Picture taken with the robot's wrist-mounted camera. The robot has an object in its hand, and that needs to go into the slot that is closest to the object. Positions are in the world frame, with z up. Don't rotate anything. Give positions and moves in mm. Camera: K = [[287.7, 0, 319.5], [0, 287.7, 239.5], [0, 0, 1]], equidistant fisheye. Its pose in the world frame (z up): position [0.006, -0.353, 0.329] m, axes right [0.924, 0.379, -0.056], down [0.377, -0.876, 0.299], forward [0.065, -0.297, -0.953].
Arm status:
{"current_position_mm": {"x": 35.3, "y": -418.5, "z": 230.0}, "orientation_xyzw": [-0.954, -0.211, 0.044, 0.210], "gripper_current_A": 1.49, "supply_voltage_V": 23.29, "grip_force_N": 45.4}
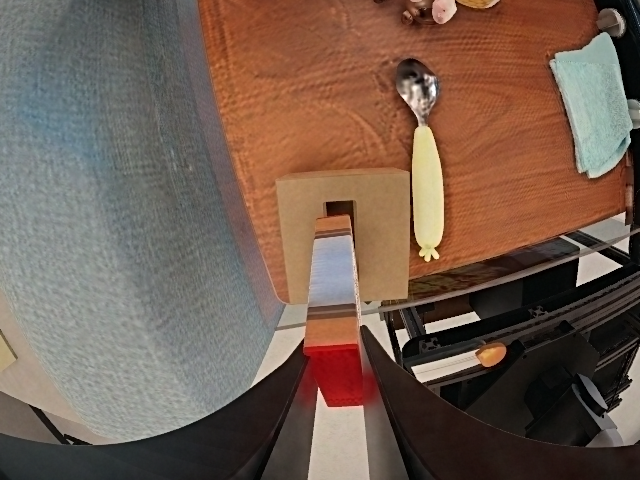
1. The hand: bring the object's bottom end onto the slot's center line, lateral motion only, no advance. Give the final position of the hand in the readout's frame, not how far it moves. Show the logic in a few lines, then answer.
Now at {"x": 35.3, "y": -418.5, "z": 230.0}
Move by {"x": 0.8, "y": 2.2, "z": 0.0}
x: 35.3 + 0.8 = 36.1
y: -418.5 + 2.2 = -416.3
z: 230.0 + 0.0 = 230.0
Final answer: {"x": 36.1, "y": -416.3, "z": 230.0}
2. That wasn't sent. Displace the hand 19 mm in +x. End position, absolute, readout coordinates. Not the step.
{"x": 54.3, "y": -418.5, "z": 230.0}
